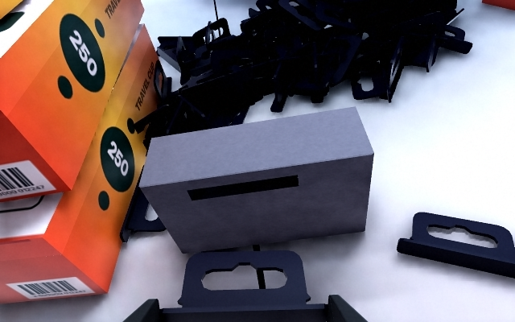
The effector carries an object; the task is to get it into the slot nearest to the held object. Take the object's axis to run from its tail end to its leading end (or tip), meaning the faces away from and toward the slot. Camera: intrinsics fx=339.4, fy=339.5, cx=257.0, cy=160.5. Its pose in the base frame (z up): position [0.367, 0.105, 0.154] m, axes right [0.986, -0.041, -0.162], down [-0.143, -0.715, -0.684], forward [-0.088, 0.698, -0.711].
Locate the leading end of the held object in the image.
[244, 252]
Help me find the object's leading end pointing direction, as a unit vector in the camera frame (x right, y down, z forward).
[-0.03, -0.63, 0.78]
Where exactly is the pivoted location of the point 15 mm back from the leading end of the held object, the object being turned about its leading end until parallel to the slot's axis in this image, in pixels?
[245, 293]
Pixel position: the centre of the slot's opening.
[243, 188]
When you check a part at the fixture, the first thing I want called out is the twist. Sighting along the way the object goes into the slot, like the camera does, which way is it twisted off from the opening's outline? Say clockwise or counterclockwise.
clockwise
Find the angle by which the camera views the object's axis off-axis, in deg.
54°
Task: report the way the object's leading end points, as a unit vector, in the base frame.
[-0.01, 0.99, -0.12]
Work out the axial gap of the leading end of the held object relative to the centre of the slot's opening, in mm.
28.1 mm
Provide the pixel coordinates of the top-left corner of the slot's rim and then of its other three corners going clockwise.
[186, 190], [297, 175], [298, 186], [191, 200]
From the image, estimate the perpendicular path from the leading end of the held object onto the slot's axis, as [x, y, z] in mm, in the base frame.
[0.4, 0.0, 3.1]
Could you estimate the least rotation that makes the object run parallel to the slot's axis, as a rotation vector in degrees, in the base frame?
[7, 0, 0]
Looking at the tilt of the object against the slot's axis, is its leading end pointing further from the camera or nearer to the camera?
Further
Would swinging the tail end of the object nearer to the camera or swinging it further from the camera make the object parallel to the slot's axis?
Further
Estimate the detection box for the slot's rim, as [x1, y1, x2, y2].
[186, 175, 298, 200]
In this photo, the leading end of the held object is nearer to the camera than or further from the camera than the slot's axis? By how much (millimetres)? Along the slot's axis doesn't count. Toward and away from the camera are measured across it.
Further, 3.1 mm
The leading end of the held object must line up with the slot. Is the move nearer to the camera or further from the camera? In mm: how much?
Nearer, 3.1 mm
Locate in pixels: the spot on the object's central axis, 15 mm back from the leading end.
[244, 290]
